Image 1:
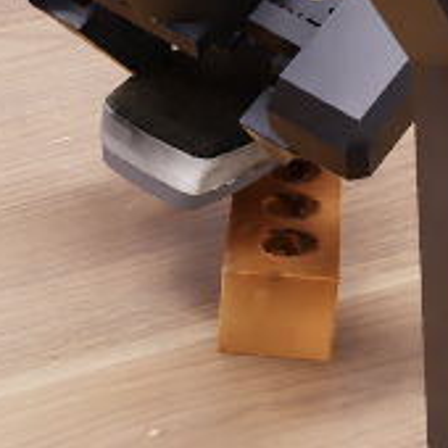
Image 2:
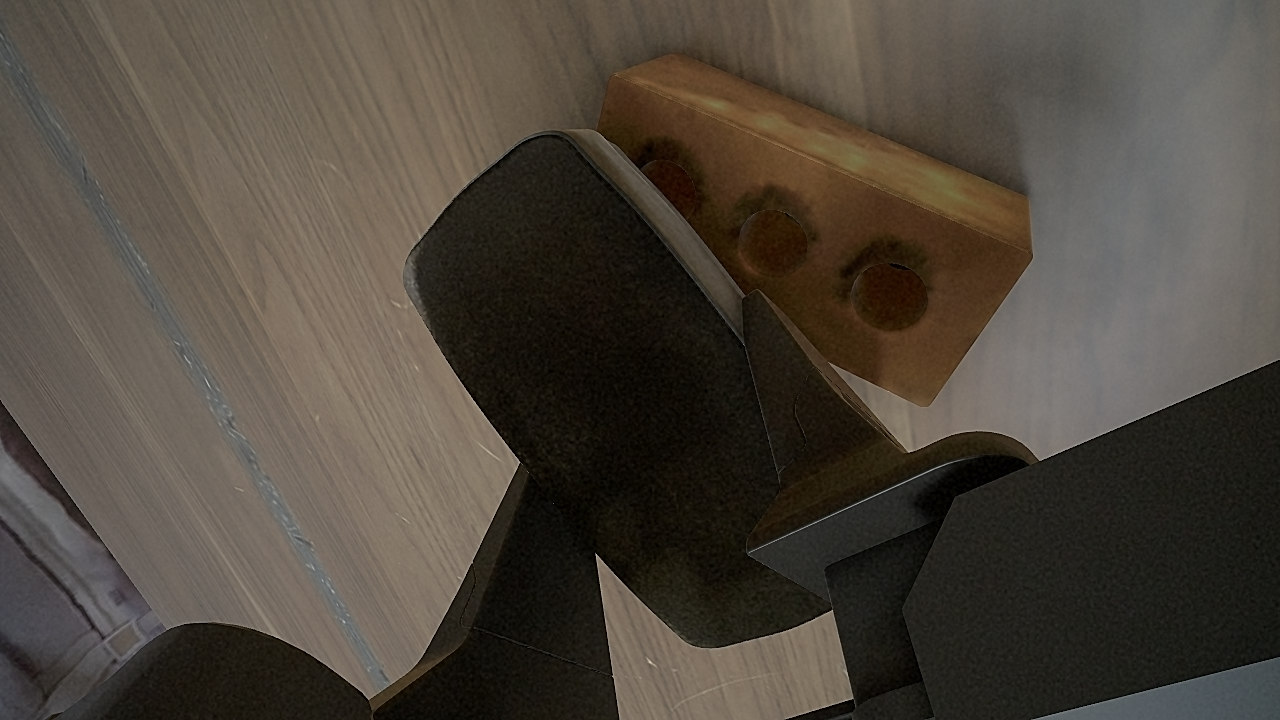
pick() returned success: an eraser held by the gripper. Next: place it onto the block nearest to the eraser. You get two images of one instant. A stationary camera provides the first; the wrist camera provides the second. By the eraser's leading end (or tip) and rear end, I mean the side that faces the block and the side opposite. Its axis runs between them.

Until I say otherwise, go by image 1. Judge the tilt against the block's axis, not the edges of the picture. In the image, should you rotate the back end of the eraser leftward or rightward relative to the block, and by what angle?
Leftward, 9°
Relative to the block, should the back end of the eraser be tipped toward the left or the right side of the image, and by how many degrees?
Toward the left side, 9 degrees
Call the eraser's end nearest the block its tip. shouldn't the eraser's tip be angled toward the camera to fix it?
yes
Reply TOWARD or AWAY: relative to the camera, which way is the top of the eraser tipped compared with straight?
TOWARD
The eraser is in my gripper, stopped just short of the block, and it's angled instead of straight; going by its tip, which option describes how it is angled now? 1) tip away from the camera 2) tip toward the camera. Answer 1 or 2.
1
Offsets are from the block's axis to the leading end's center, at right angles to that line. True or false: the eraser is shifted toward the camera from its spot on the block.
False
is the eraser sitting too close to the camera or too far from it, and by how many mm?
too far from the camera, 8.4 mm
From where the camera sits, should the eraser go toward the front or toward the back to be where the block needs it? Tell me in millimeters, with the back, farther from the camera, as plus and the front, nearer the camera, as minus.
-8.4 mm
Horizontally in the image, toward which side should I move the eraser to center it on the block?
The right.
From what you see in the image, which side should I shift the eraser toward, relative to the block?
The right
